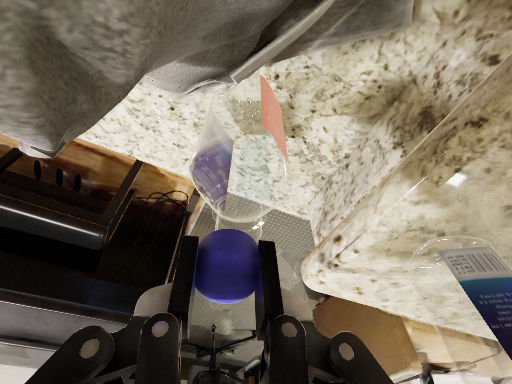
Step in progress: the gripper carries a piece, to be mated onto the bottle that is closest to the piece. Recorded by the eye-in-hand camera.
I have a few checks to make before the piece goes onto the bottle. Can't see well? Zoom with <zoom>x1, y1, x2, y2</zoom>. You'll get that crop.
<zoom>160, 190, 280, 310</zoom>
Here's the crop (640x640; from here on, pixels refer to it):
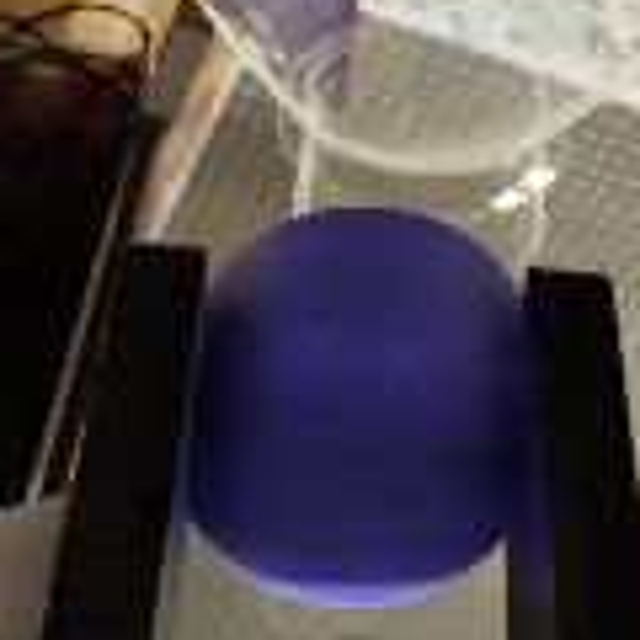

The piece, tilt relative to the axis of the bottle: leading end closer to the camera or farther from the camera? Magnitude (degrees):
Farther, 14 degrees

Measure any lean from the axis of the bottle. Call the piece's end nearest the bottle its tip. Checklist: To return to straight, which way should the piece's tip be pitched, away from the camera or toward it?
The tip should be pitched 14° toward the camera.

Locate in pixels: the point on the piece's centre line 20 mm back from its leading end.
(354, 498)

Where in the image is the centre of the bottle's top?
(418, 227)

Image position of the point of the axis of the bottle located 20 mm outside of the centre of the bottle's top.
(408, 396)

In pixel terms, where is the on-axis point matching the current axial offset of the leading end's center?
(412, 327)

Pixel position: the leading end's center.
(365, 340)

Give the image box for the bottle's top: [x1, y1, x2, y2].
[290, 139, 543, 306]

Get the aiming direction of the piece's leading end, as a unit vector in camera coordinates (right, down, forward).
[-0.05, -0.45, 0.89]

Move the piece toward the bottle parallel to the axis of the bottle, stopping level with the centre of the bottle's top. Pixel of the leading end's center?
(374, 240)

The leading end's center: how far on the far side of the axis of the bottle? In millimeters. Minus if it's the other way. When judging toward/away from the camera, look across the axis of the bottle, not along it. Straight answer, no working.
2
